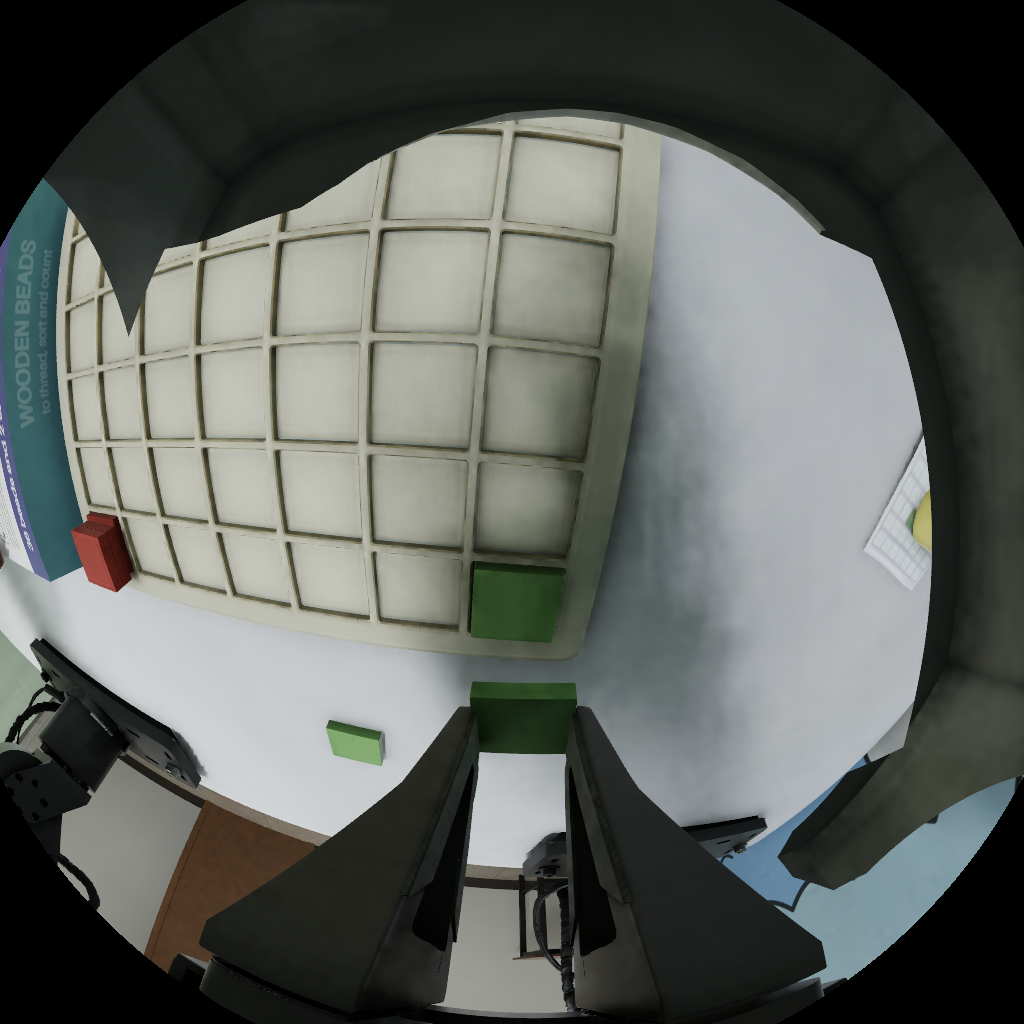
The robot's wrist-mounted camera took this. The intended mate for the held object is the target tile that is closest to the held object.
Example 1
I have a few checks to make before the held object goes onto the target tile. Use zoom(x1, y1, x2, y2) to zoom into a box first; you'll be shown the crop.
zoom(390, 510, 660, 780)
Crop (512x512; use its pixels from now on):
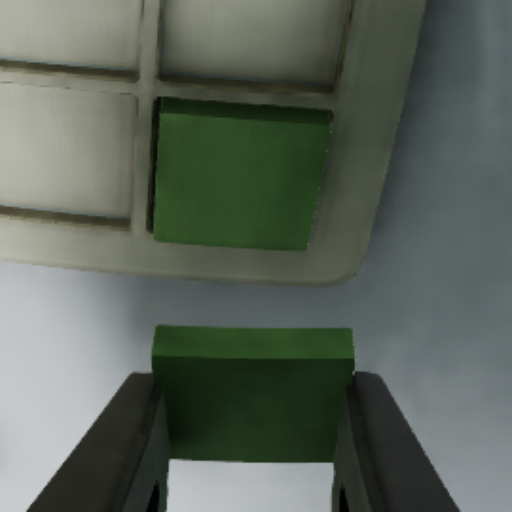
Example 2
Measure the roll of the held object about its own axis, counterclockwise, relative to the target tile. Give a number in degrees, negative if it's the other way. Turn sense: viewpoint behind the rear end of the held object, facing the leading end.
6.4
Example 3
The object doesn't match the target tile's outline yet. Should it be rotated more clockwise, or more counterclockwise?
It should be rotated more clockwise.
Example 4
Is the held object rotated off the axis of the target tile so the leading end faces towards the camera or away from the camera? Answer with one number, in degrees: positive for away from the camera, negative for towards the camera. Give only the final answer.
0.0
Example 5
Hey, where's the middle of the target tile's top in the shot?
(238,188)
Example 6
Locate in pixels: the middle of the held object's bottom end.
(253,385)
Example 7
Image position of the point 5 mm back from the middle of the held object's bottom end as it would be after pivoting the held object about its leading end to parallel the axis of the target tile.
(254,414)
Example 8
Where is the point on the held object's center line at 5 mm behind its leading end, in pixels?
(252,414)
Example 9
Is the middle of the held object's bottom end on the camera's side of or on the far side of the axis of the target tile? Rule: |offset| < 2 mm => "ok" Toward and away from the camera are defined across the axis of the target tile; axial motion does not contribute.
far side
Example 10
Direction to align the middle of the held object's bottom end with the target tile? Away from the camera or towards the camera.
towards
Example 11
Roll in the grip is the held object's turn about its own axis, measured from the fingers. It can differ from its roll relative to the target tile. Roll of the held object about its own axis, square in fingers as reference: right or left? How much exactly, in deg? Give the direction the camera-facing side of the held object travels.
left, 0.9°
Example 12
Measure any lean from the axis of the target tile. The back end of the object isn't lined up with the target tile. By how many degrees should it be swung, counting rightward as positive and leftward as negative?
+3.1°
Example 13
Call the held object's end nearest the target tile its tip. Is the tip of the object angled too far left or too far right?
Too far right
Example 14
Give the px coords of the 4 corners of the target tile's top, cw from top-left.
(159,111), (333,124), (307,253), (151,242)
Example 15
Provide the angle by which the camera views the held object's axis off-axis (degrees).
52.8°
